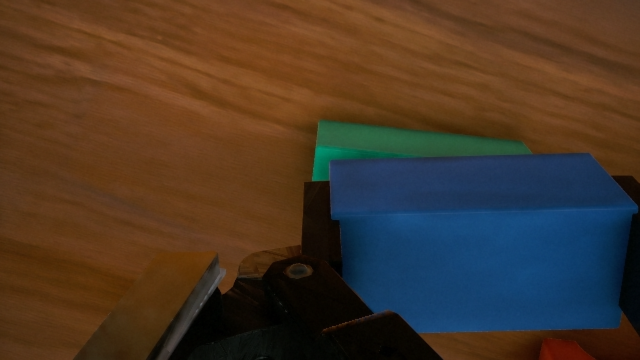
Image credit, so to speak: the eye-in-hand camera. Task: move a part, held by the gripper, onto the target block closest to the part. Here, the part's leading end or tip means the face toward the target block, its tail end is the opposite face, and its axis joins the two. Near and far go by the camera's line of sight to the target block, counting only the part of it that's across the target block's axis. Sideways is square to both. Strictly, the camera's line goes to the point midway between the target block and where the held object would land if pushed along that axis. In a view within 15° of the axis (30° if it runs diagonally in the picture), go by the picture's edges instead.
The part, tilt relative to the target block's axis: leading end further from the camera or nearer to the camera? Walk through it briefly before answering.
If it were straight, the part would be seen about 22° from end-on
It's seen about 28° from end-on
Its tail end leans 28 - 22 = 6° further from the camera, so its leading end points nearer to the camera
Final answer: Nearer
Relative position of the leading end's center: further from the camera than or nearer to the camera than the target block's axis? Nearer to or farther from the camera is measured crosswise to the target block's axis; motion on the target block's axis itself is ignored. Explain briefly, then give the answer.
Leading end at [456, 211], target block at [424, 211]
Gap along the axis ≈ 16.8 mm
Pushed straight on, it lands at [447, 188]
Its miss has a component of 14.3 px nearer to the camera
Scale that way ≈ 3.63 px/mm
Offset = 14.3 / 3.63 = 3.9 mm
Final answer: Nearer
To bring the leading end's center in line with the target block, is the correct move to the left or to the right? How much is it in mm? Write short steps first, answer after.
Leading end at [456, 211], target block at [424, 211]
Gap along the axis ≈ 16.8 mm
Pushed straight on, it lands at [447, 188]
Its miss has a component of 28.7 px to the right
Scale that way ≈ 3.91 px/mm
Offset = 28.7 / 3.91 = 7.3 mm
Final answer: Left, 7.3 mm
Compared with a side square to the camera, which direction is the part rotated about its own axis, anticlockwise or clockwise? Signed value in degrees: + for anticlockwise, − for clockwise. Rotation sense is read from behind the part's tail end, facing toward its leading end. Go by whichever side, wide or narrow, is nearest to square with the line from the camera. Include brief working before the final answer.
Across its leading end, its midline runs from [330, 214] to [583, 207]
Square to the camera, that would run from [339, 254] to [579, 165]
So it's rolled about 22° clockwise
Final answer: -22
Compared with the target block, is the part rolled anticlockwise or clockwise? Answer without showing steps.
Anticlockwise
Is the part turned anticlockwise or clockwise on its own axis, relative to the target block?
Anticlockwise
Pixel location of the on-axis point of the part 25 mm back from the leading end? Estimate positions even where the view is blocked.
[477, 264]
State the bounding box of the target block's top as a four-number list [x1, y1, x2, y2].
[304, 145, 550, 273]
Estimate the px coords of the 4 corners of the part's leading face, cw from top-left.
[328, 158], [590, 151], [576, 260], [331, 267]
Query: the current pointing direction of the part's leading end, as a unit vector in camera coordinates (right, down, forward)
[-0.01, -0.40, 0.92]
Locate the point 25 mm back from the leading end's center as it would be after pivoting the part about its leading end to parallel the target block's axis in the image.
[474, 254]
